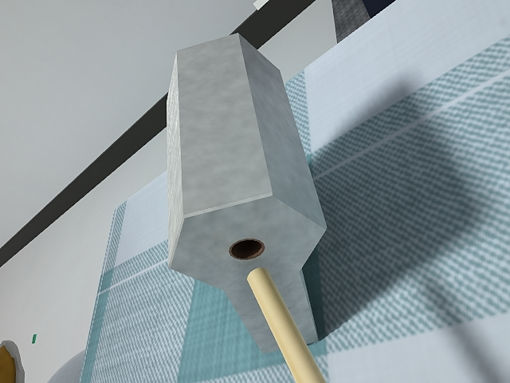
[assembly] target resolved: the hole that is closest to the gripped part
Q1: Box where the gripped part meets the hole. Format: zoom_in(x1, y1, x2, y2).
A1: zoom_in(150, 183, 350, 383)
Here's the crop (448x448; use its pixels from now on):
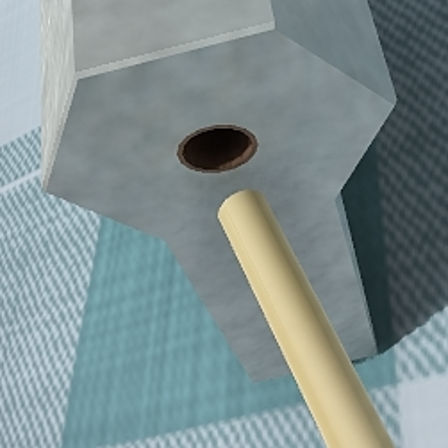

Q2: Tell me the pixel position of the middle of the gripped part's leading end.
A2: (239, 203)

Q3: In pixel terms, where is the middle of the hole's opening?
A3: (217, 149)

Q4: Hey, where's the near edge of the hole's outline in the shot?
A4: (214, 128)

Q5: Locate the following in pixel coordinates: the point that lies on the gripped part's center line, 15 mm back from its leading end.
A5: (304, 333)

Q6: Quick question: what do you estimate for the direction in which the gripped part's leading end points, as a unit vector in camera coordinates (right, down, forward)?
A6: [-0.38, -0.64, 0.67]

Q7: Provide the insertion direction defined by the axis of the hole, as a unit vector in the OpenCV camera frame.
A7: [-0.13, -0.73, 0.66]

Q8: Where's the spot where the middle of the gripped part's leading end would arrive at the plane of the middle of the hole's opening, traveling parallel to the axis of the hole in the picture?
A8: (235, 178)

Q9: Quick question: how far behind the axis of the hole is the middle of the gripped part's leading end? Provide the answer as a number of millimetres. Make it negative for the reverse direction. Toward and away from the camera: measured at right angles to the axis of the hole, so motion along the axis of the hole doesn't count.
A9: 5.4

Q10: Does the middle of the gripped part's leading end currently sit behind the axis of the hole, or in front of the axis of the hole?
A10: behind

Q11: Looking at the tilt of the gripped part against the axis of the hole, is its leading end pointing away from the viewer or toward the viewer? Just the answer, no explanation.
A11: away

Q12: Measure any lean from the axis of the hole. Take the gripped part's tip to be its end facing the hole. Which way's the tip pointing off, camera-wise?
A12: Away from the camera.

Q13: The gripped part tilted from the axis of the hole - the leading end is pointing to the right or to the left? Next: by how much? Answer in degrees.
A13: 15° left

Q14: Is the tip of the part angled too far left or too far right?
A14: Too far left
